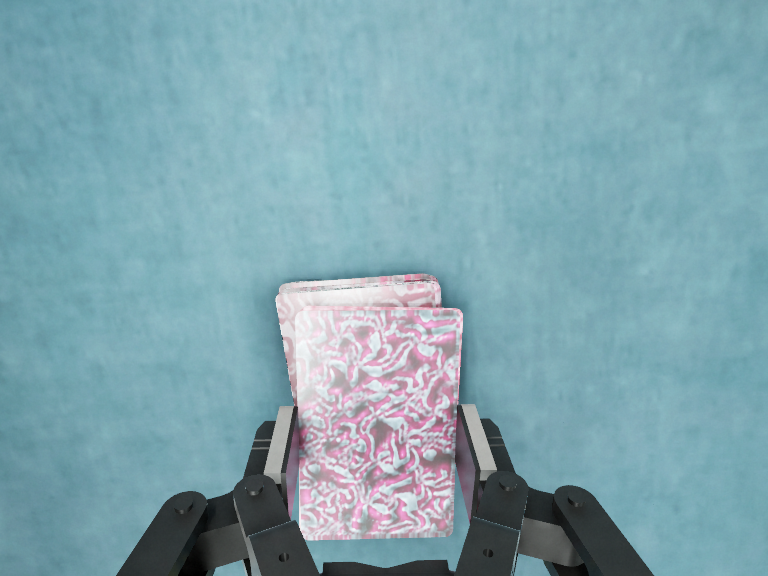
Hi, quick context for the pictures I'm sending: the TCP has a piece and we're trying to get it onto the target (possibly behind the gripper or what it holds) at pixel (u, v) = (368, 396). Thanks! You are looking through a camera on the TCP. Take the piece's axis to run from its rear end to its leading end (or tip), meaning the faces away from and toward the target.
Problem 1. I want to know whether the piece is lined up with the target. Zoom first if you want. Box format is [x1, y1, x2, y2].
[180, 126, 630, 576]
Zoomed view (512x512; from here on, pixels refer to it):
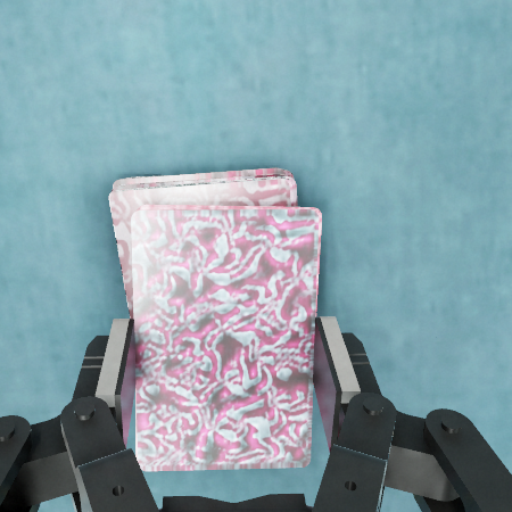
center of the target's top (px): (214, 307)
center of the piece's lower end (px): (225, 339)
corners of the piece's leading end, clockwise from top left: (134, 203), (322, 206), (307, 462), (135, 463)
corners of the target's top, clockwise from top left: (107, 191), (293, 176), (307, 410), (146, 419)
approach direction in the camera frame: [0.03, -0.34, 0.94]
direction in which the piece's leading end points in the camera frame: [-0.04, -0.19, 0.98]
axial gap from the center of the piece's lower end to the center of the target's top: 12.1 mm
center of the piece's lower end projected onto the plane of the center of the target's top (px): (227, 319)
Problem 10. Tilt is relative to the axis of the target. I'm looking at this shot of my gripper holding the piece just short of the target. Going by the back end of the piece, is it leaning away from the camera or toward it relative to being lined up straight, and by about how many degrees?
Toward the camera, 9.1°
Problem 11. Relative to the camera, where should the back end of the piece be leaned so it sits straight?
Away from the camera
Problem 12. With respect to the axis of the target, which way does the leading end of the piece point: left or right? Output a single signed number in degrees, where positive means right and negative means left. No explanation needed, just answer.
-3.5
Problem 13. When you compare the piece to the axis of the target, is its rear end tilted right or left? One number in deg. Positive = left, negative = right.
-3.5
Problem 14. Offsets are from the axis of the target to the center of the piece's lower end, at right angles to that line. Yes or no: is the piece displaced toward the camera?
No
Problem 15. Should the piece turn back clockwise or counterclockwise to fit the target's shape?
counterclockwise
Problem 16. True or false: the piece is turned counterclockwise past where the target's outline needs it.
False
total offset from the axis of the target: 6.2 mm
